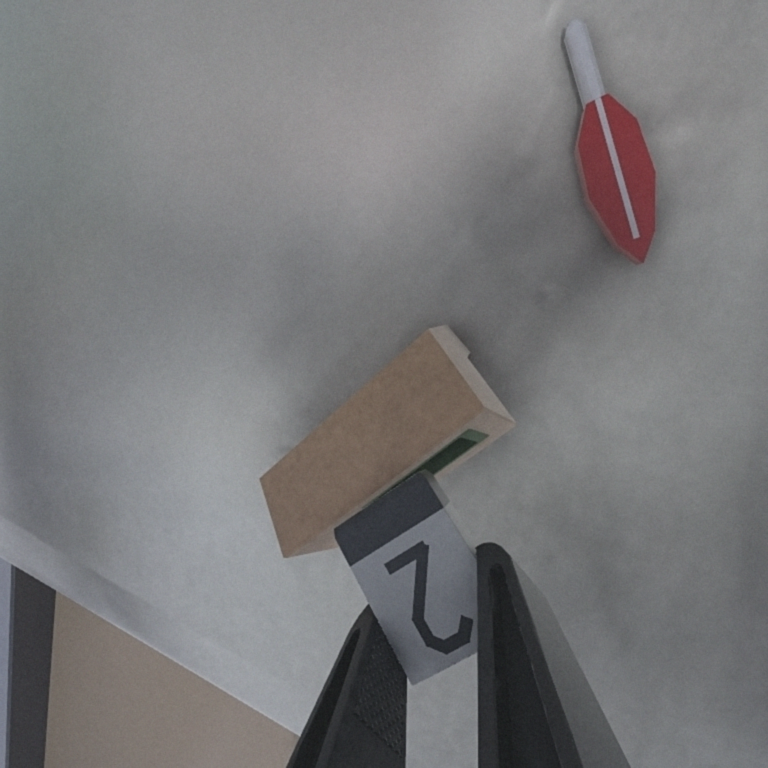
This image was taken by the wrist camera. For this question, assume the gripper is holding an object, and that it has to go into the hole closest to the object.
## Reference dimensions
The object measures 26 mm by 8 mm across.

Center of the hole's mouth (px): (425, 471)
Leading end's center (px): (379, 498)
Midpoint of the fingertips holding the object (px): (440, 587)
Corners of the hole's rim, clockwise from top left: (372, 501), (460, 437), (478, 442), (397, 500)
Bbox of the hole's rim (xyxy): [372, 437, 478, 501]
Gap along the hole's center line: 4.6 mm
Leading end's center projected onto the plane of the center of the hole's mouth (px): (371, 481)
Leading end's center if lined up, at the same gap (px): (433, 486)

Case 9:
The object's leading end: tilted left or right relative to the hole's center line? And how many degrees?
Left, 4.1 degrees

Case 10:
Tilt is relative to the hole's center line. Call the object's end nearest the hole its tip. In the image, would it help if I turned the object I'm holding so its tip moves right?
Yes

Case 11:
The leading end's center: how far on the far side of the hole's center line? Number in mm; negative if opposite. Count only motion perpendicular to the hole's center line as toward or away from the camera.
-15.2

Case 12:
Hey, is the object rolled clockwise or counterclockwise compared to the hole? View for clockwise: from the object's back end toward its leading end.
Clockwise

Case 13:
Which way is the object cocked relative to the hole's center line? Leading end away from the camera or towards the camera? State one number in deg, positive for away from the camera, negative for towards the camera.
-12.6

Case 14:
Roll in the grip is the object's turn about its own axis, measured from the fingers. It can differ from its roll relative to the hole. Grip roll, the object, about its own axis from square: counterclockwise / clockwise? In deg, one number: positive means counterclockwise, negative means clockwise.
-7.2
